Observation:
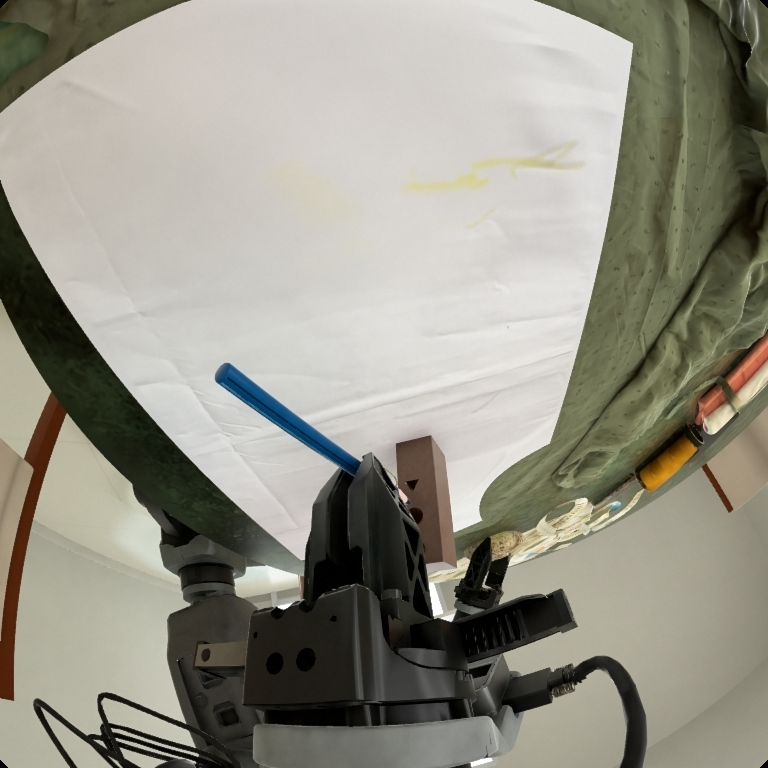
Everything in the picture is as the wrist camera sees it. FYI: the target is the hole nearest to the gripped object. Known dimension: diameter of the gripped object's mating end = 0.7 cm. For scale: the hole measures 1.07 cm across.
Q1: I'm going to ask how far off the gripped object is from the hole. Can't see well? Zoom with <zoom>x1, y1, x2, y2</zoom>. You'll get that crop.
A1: <zoom>370, 460, 470, 560</zoom>
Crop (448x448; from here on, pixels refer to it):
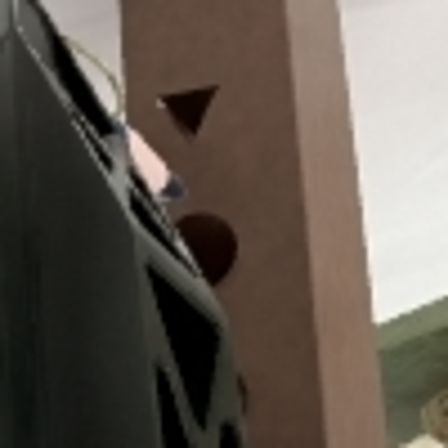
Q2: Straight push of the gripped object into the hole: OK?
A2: Not yet. Tilt the gripped object's back end 4° right, pivoting on its leading end. Move the gripped object 2.7 mm left and 3.2 mm down in the image. Then slide it straight in.
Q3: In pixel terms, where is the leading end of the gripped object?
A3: [179, 194]
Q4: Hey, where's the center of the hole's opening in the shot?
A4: [197, 251]
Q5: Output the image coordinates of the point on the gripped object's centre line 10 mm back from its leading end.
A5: [144, 172]
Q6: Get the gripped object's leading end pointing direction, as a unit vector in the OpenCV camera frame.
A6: [0.46, 0.52, 0.72]
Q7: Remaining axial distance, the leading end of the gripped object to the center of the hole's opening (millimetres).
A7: 14.3 mm
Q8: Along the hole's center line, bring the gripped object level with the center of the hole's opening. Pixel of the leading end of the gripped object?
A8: [216, 225]
